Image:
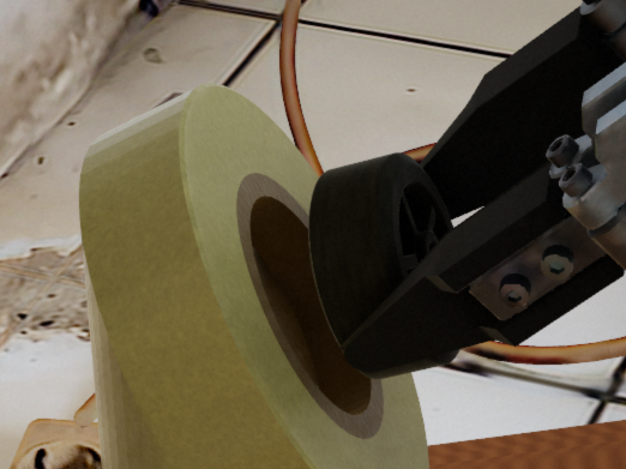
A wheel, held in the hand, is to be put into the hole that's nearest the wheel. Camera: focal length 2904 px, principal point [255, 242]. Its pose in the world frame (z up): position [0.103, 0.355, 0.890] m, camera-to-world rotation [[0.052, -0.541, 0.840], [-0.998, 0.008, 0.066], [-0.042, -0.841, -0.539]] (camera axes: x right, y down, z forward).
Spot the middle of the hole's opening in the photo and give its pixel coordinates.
[311, 304]

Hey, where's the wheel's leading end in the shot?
[343, 277]

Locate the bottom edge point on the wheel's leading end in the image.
[368, 372]

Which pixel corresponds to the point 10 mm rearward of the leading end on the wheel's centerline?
[391, 265]

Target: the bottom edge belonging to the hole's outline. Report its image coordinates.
[362, 413]

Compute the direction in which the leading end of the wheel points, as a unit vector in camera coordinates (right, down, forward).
[-0.90, 0.22, 0.38]

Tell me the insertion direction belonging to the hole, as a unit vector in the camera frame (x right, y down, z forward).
[-0.86, 0.41, 0.32]

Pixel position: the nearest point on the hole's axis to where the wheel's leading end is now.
[344, 289]

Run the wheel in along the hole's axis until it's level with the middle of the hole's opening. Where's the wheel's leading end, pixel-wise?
[311, 292]

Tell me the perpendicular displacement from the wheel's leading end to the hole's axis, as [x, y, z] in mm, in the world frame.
[-3.8, -0.2, -0.4]

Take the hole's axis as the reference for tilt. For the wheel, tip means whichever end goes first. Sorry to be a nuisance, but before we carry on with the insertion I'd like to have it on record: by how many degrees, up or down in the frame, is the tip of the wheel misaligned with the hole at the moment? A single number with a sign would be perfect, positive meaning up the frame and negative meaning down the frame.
+11°

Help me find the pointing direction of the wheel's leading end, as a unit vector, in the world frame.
[0.15, 0.92, -0.35]

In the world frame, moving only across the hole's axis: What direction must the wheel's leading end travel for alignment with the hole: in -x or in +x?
-x

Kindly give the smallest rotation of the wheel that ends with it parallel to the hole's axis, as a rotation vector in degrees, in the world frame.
[-7, 4, 8]

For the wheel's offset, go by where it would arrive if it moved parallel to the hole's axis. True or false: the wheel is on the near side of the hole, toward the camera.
False

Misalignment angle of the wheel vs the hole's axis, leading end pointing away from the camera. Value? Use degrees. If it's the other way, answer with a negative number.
4

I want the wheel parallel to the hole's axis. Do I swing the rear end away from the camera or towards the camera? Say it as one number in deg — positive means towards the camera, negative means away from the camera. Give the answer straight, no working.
-4

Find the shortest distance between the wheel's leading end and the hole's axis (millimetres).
3.8
